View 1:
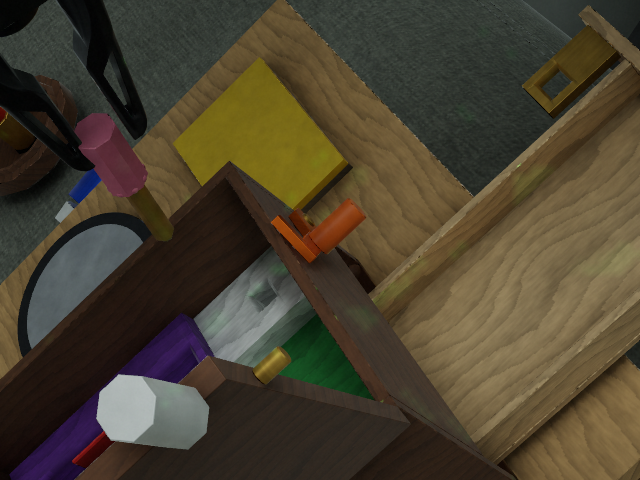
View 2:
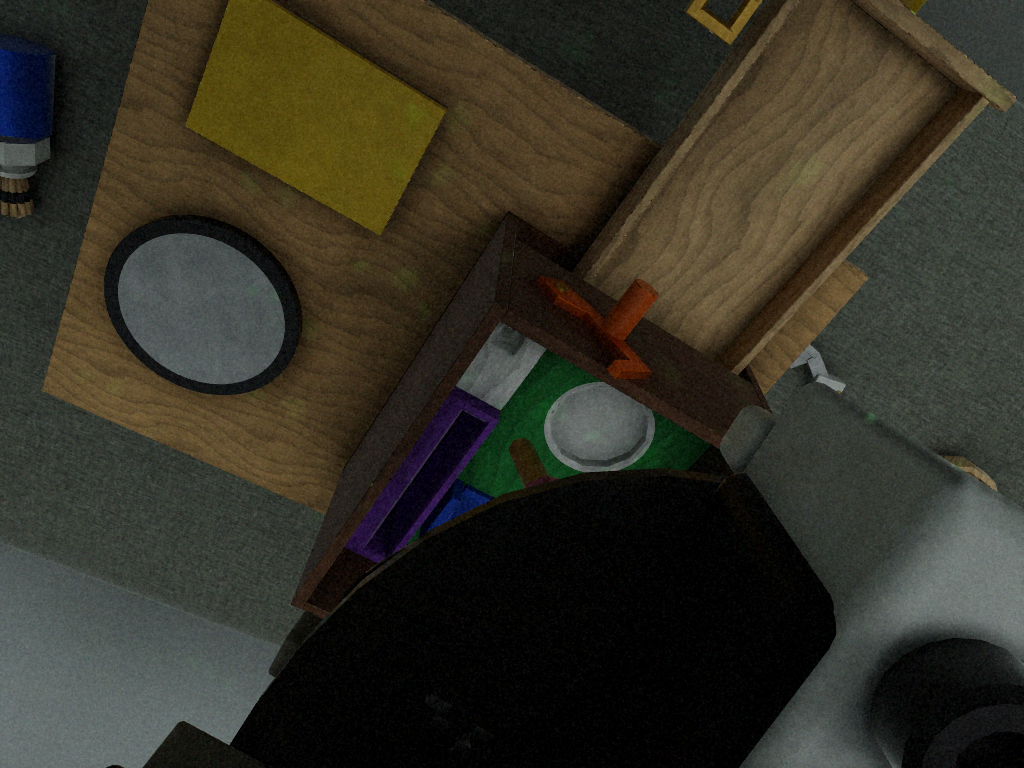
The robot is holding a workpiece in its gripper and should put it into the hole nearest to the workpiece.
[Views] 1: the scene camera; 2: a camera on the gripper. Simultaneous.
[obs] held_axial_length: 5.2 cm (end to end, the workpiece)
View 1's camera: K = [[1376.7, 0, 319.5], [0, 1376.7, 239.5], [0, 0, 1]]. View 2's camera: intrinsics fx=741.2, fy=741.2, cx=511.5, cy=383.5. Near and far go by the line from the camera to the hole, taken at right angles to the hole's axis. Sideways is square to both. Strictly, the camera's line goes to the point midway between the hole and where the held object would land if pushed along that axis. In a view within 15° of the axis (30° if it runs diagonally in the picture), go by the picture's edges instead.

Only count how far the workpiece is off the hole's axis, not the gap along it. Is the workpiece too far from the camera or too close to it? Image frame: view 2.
Too far from the camera, by 2.3 mm.

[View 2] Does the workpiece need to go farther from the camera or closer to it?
Closer to the camera, by 2.3 mm.

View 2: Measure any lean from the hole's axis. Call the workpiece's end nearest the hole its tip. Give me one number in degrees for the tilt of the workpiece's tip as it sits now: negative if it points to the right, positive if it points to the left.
+12°

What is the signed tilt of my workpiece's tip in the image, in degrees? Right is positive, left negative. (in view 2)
-12°

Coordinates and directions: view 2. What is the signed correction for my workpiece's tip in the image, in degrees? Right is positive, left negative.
12°

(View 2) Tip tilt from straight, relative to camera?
12° away from the camera.

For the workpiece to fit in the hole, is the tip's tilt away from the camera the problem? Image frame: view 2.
Yes

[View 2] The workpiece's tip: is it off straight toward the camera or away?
Away, by 12°.

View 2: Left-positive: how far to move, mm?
5.4 mm

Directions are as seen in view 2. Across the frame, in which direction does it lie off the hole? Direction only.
right

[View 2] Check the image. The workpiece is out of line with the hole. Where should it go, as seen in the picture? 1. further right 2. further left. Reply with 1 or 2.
2
